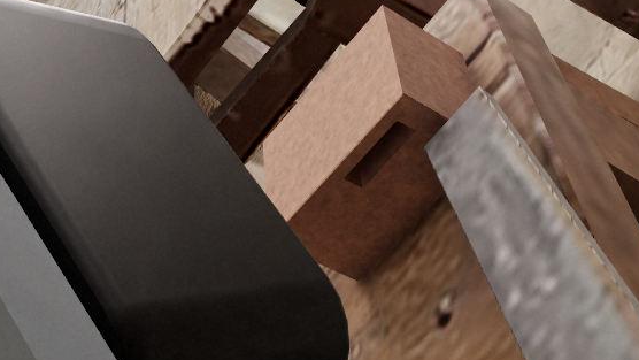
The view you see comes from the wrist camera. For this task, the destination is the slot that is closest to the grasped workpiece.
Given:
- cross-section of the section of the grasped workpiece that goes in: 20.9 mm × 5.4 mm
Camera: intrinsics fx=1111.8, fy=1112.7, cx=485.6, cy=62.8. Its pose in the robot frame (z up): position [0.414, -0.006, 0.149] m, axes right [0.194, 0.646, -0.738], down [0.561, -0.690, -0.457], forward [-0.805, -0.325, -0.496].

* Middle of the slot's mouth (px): (379, 155)
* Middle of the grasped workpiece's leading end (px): (458, 119)
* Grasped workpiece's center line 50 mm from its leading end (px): (525, 235)
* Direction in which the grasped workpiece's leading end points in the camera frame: [-0.29, -0.43, 0.85]
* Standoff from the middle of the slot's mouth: 0.26 cm
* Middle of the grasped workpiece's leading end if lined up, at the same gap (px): (380, 161)

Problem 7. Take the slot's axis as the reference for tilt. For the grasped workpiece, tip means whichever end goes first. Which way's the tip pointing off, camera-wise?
Away from the camera.

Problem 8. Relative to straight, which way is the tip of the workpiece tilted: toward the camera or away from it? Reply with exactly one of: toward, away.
away

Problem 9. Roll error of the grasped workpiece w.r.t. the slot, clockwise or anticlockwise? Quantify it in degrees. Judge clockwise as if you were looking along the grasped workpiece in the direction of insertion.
Clockwise, 7.6°

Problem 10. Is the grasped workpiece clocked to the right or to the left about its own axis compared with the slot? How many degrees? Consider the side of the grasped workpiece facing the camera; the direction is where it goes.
Right, 7.6°

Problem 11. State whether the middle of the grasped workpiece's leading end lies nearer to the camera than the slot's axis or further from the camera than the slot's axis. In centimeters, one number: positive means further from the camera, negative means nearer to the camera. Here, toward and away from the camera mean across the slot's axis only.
-0.72

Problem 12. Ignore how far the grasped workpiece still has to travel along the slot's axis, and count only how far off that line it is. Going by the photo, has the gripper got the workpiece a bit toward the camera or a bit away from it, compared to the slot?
A bit toward the camera, 7.2 mm.

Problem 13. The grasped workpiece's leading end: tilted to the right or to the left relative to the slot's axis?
Left

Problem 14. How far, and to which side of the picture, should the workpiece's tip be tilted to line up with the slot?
7.0° to the right

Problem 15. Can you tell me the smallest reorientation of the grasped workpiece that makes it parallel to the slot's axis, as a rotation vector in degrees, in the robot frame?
[0, 1, -10]

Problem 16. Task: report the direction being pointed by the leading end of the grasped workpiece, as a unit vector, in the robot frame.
[-0.99, -0.17, -0.01]

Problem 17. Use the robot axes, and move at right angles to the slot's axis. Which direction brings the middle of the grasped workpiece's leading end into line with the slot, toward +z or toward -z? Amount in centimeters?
+z, 0.80 cm

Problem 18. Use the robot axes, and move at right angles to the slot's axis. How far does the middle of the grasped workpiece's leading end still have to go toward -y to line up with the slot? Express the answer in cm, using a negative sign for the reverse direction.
2.04

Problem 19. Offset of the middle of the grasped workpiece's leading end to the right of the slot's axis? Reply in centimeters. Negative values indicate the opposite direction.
2.07
